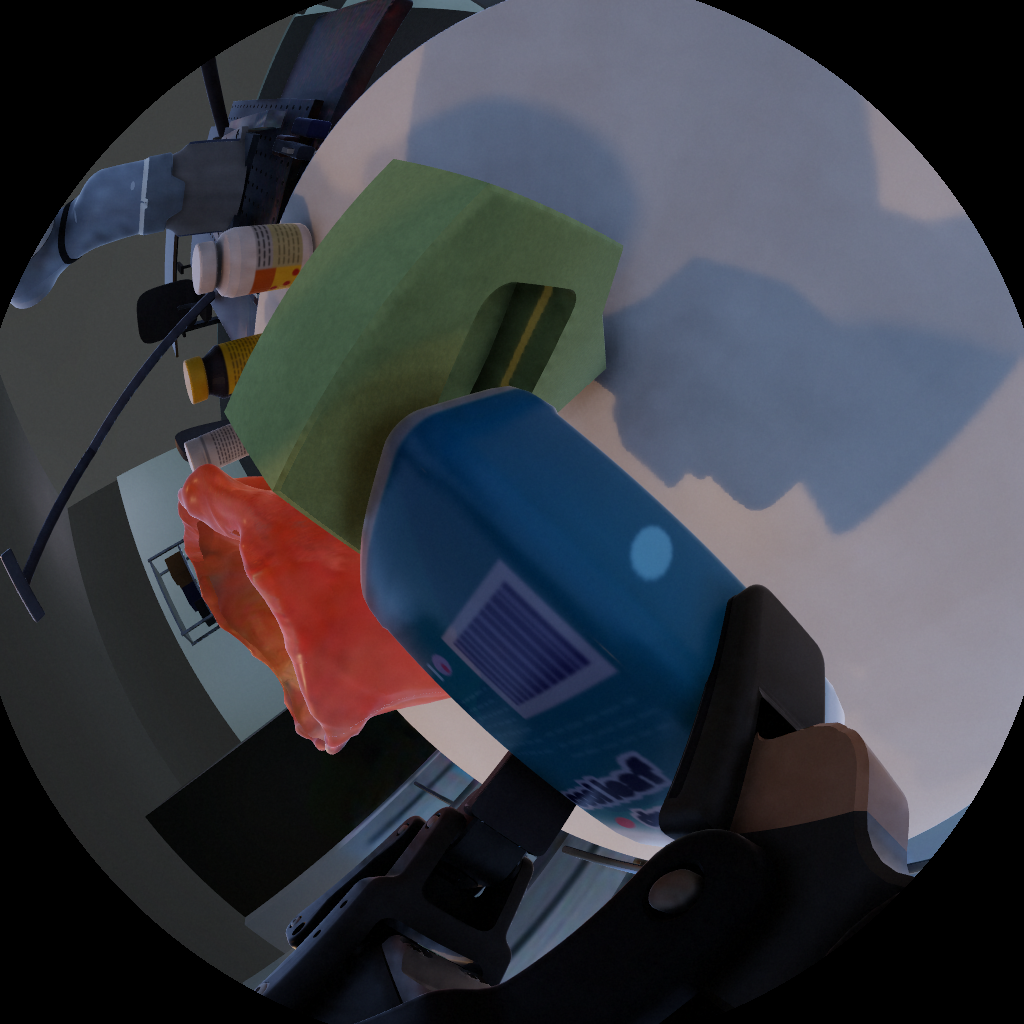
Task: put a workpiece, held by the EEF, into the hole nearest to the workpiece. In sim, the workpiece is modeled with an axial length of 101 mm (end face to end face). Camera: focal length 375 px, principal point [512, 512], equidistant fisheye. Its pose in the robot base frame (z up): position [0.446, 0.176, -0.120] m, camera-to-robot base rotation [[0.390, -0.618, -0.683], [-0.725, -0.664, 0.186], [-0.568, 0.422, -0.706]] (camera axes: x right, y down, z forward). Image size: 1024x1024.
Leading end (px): [419, 497]
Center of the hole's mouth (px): [489, 404]
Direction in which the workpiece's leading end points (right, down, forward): [-0.71, -0.67, 0.20]
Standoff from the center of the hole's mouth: 8 mm
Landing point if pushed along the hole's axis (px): [396, 473]
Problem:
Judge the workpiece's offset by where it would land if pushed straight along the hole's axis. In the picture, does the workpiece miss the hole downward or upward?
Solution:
It misses downward in the picture.
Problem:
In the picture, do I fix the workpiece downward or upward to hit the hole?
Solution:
Fix it upward in the picture.
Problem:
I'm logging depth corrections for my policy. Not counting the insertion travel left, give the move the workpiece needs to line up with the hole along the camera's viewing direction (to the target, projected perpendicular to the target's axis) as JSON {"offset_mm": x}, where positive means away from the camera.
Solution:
{"offset_mm": 12}
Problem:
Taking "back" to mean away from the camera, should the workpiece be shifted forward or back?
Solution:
back
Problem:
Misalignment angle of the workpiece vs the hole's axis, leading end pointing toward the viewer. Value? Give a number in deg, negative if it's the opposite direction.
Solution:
-1
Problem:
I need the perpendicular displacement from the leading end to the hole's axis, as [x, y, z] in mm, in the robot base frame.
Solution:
[11.1, 0.0, -26.8]
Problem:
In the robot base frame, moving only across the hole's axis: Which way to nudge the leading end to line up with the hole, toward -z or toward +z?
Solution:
-z
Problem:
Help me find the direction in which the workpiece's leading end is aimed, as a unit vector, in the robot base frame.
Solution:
[0.00, 1.00, -0.02]
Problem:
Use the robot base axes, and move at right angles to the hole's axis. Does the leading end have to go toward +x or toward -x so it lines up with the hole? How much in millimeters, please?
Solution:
+x, 11 mm
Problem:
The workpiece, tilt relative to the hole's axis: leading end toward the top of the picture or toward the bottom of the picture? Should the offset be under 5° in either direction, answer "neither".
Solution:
neither
